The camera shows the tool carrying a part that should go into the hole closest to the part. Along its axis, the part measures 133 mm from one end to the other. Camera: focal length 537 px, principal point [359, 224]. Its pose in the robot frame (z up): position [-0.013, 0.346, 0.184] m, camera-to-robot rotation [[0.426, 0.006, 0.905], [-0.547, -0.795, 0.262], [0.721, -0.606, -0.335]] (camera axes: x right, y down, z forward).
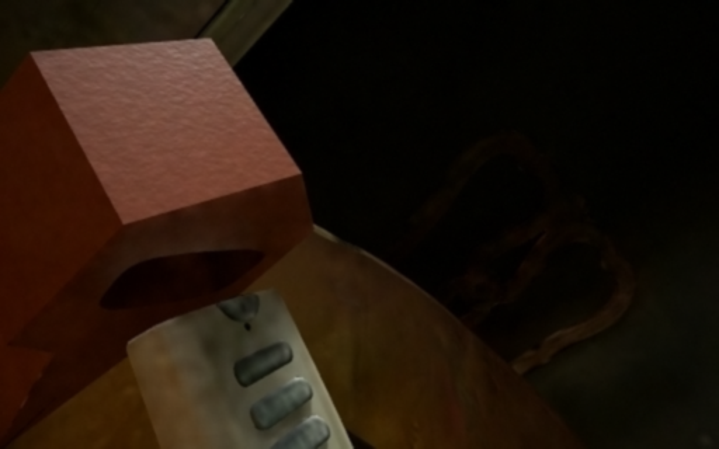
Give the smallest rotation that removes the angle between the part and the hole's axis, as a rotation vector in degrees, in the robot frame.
[-12, 0, -4]
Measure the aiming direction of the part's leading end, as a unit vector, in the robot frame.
[-0.07, 0.98, 0.20]
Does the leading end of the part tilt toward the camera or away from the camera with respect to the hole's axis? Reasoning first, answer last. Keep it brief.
If it were straight, the part would be seen about 74° from end-on
It's seen about 85° from end-on
Its rear end leans 85 - 74 = 11° away from the camera, so its leading end points toward the camera
Answer: Toward
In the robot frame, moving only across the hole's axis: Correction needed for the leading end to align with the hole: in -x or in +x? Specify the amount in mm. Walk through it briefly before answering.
Move right ≈ 0.6 mm, along [0.63, 0.00, 0.78]
Move away from the camera ≈ -0.6 mm, along [0.78, 0.00, -0.63]
x: 0.6 × 0.63 + -0.6 × 0.78 = -0.1 mm
Answer: 0.1 mm -x
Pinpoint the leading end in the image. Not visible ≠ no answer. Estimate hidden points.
[206, 310]
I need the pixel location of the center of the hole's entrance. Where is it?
[190, 277]
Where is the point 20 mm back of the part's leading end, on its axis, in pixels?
[236, 382]
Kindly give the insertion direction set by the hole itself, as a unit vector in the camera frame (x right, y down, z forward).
[-0.55, -0.80, 0.26]
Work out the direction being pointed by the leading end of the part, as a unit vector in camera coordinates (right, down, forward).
[-0.42, -0.90, 0.12]
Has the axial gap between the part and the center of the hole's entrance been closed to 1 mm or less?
No
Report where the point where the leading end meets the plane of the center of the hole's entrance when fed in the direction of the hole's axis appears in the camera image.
[188, 279]
